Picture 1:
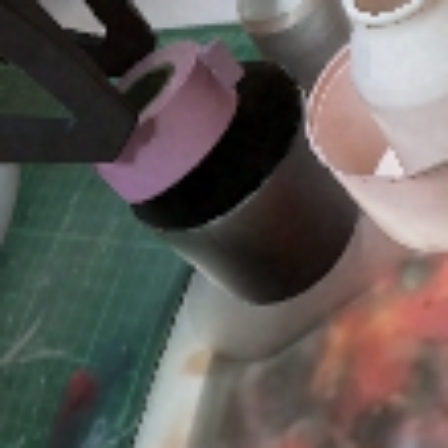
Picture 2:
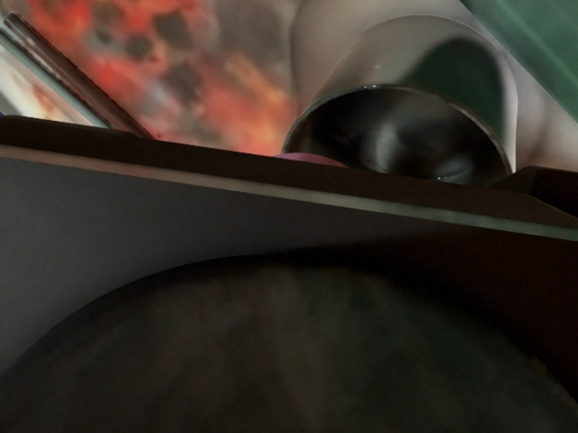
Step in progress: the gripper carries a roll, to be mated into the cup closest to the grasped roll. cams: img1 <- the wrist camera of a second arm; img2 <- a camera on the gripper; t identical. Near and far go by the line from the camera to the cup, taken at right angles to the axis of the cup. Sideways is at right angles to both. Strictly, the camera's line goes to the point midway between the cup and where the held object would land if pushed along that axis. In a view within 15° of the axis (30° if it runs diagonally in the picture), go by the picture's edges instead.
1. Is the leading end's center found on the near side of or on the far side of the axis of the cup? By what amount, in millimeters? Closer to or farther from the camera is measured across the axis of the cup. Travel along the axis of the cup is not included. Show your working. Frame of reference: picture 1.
Picture 1: leading end at (177, 140), cup at (209, 140)
Picture 2: leading end at (304, 224), cup at (390, 192)
Let g be the gap along the axis, d the offset away from picture 1's camera, and s the offset downward in picture 1
s ≈ 7.1 mm
In picture 1 it looks 6.4 mm out along the axis: 0.78 g + 0.62 d - 0.01 s = 6.4
In picture 2 it looks -18.1 mm across the axis (right is positive): 0.87 d - 0.48 s = -18.1
Solving: g = 21.7 mm, d = -16.9 mm
Answer: Near side, 16.9 mm
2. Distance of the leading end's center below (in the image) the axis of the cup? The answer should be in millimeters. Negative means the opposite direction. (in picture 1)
7.1
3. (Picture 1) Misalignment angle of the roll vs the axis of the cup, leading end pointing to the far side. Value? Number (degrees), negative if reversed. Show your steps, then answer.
Leading end at (177, 140)
10 mm back along its center line: (155, 115)
If it were straight, that would be at (158, 118)
The difference has a component of 4.8 px to the far side
At about 2.04 px/mm, that's 4.8 / 2.04 = 2.4 mm
Its rear end leans asin(2.4 / 10) = 14° that way, so its leading end points to the near side
Answer: -14
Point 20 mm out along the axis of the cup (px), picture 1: (177, 100)
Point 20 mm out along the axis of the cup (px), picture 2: (375, 237)
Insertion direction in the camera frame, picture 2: [0.30, -0.59, 0.75]
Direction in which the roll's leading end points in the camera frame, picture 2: [0.09, -0.55, 0.83]
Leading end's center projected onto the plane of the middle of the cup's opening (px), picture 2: (326, 178)
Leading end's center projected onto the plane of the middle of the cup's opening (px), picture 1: (215, 183)
